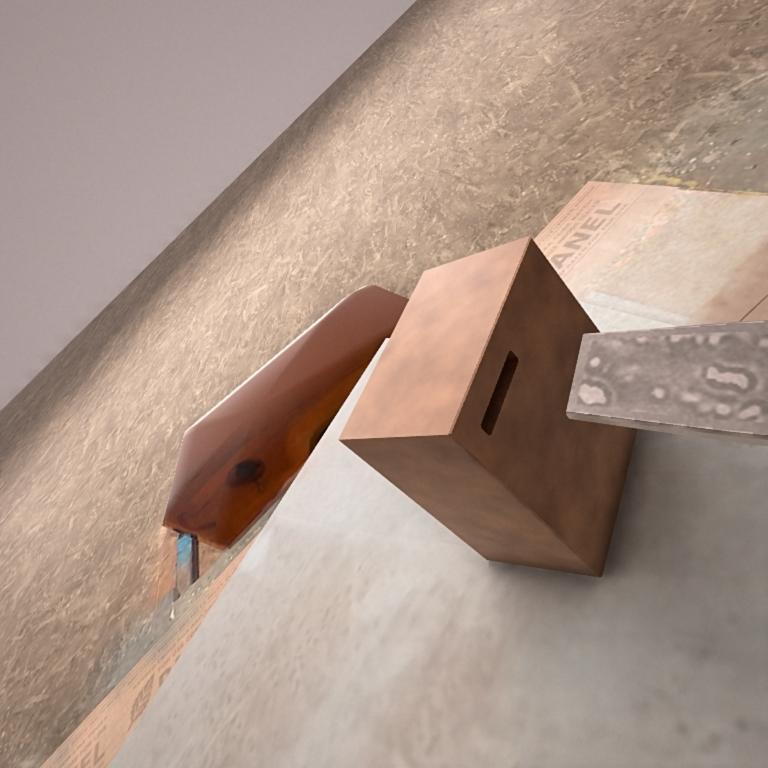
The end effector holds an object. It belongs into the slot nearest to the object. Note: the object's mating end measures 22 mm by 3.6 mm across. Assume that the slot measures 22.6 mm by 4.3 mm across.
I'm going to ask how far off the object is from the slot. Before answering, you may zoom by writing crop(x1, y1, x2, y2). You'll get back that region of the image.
crop(328, 100, 768, 540)
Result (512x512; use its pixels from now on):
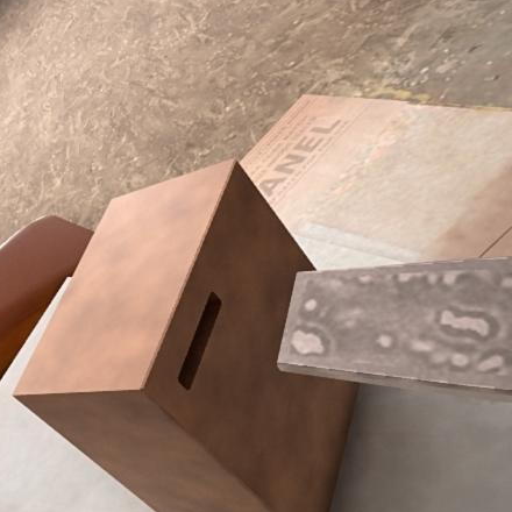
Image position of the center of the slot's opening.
(200, 339)
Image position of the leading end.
(289, 320)
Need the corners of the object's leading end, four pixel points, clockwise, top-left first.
(296, 269), (301, 278), (281, 372), (276, 365)
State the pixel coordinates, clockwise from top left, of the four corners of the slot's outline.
(211, 289), (222, 302), (188, 392), (176, 380)
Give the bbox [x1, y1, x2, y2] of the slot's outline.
[176, 289, 222, 392]
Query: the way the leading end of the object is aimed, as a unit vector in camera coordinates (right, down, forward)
[-0.80, -0.03, 0.61]
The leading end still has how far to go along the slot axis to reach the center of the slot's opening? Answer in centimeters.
1.91 cm
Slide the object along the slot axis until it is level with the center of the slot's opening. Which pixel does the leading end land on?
(204, 330)
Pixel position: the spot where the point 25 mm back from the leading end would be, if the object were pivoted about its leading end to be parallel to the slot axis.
(433, 303)
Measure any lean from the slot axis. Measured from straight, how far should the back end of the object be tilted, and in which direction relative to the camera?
11°, toward the camera
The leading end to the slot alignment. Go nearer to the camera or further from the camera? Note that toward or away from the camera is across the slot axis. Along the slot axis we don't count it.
nearer
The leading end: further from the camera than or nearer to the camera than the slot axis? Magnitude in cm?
further, 0.17 cm
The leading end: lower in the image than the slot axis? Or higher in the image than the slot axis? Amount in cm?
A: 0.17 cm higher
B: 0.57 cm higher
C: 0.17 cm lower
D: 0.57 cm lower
A
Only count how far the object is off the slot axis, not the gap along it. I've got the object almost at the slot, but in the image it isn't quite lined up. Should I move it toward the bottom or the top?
bottom
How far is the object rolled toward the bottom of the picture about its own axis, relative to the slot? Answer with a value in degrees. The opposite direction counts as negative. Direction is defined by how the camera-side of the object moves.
10
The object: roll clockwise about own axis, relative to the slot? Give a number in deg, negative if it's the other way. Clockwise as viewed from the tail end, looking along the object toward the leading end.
-10
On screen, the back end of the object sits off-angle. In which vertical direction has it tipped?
Down
